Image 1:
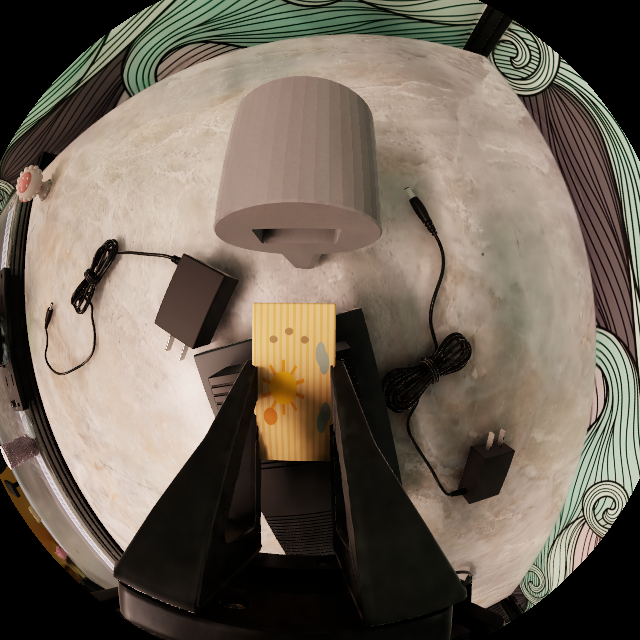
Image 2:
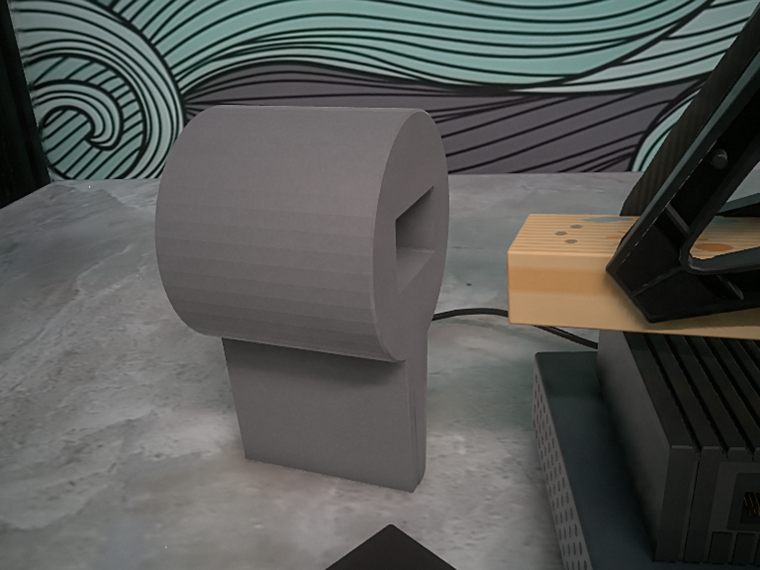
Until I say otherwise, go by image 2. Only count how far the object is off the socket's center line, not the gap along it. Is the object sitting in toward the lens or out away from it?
out
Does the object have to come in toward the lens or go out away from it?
in
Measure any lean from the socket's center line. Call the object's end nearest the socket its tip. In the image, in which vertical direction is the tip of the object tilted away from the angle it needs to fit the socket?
Down
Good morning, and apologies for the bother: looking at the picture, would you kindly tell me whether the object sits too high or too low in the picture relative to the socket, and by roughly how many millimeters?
Too low, by 4.5 mm
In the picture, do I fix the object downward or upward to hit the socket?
Fix it upward in the picture.
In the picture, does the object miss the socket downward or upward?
It misses downward in the picture.
